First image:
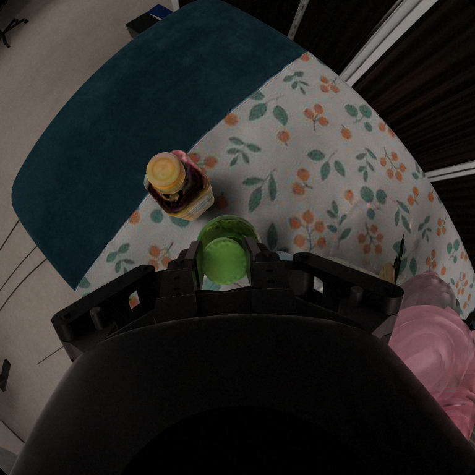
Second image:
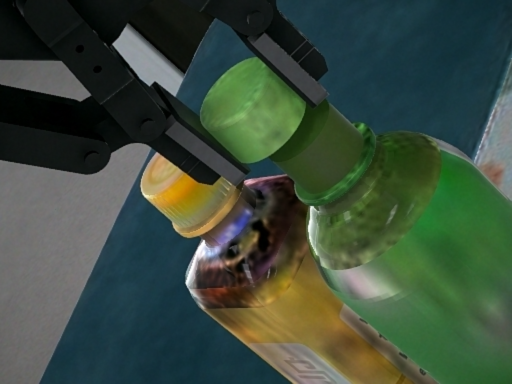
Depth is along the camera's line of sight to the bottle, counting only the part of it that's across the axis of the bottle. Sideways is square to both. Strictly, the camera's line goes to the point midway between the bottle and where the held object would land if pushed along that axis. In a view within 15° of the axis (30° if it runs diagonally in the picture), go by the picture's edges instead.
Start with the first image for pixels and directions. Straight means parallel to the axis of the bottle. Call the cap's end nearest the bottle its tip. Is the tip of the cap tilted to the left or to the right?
The tip is tilted to the left.

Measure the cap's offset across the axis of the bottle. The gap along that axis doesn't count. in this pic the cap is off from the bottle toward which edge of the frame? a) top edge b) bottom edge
b

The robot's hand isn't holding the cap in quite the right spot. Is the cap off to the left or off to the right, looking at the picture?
It's off to the left.

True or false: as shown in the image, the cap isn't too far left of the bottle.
False

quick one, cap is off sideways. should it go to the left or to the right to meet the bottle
to the right
